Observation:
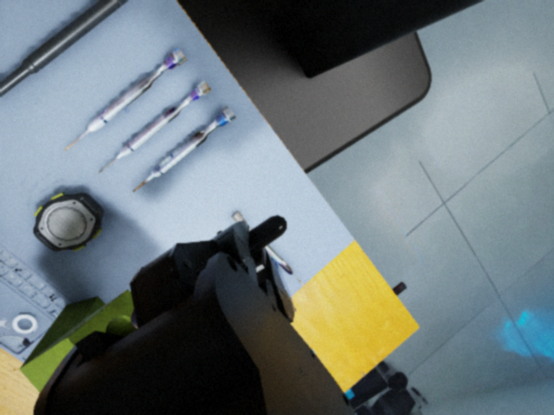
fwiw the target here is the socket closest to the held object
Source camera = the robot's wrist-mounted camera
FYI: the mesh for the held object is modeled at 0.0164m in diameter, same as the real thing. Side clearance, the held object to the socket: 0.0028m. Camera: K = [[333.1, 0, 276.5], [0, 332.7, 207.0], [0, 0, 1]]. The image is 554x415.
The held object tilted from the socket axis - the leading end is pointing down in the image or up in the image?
Down

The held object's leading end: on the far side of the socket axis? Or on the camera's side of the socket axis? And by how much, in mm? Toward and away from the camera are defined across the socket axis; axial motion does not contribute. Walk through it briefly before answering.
Leading end at (135, 322), socket at (123, 333)
Gap along the axis ≈ 18.0 mm
Pushed straight in, it lands at (117, 332)
Its miss has a component of 4.9 px towards the camera
Scale that way ≈ 1.56 px/mm
Offset = 4.9 / 1.56 = 3.1 mm
Answer: Camera's side, 3.1 mm

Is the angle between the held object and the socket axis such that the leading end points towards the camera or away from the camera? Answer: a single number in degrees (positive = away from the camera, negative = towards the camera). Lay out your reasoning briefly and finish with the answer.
Leading end at (135, 322)
50 mm back along its center line: (205, 274)
If it were straight, that would be at (192, 287)
The difference has a component of 23.2 px away from the camera
At about 1.25 px/mm, that's 23.2 / 1.25 = 18.6 mm
Its rear end leans asin(18.6 / 50) = 22° that way, so its leading end points towards the camera
Answer: -22
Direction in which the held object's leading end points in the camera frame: [-0.82, 0.57, 0.03]
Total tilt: 22 degrees
